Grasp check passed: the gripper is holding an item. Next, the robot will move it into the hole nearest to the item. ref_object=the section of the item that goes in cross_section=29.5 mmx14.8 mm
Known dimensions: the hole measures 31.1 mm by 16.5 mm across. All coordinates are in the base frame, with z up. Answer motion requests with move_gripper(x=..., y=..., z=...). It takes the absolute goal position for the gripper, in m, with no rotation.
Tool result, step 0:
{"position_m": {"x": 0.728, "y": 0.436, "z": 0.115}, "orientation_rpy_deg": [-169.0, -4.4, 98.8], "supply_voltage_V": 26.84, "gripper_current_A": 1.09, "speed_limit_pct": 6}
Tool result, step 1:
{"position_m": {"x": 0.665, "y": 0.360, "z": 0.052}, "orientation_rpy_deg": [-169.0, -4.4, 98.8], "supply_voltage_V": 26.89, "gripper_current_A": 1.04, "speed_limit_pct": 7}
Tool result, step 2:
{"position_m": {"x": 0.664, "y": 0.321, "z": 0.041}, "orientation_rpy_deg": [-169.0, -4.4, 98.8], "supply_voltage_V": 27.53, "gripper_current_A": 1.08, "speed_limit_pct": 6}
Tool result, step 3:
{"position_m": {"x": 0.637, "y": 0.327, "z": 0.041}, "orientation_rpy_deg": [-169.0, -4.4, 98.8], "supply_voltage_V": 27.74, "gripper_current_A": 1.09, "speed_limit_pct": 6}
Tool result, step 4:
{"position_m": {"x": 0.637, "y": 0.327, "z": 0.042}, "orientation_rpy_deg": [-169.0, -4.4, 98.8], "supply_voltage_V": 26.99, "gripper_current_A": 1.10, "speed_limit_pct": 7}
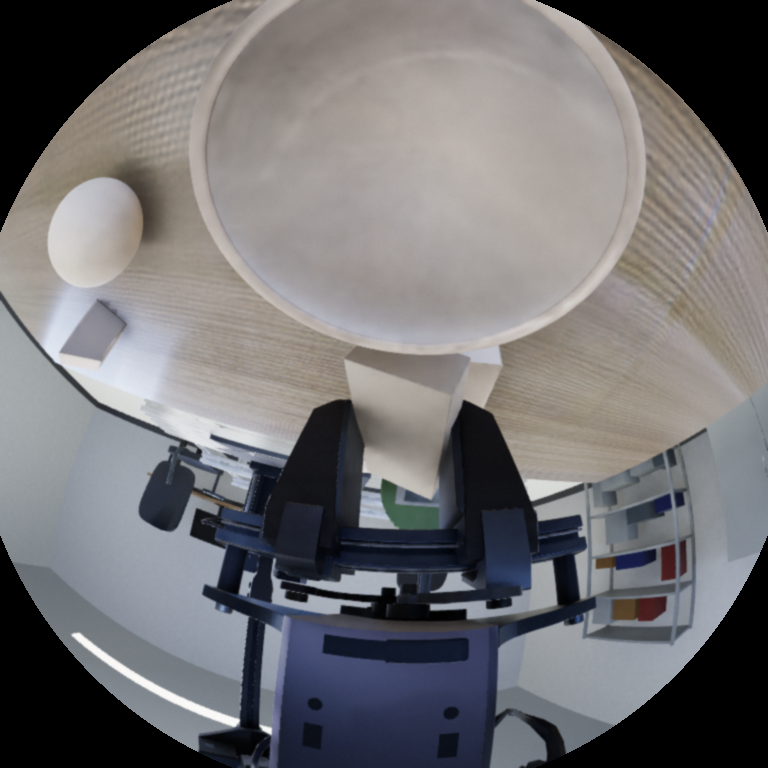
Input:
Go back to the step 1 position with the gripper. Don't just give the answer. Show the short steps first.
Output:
Now at {"x": 0.637, "y": 0.327, "z": 0.042}
Move by {"x": 0.028, "y": 0.033, "z": 0.010}
x: 0.637 + 0.028 = 0.665
y: 0.327 + 0.033 = 0.360
z: 0.042 + 0.010 = 0.052
Final answer: move_gripper(x=0.665, y=0.360, z=0.052)

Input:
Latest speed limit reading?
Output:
7%
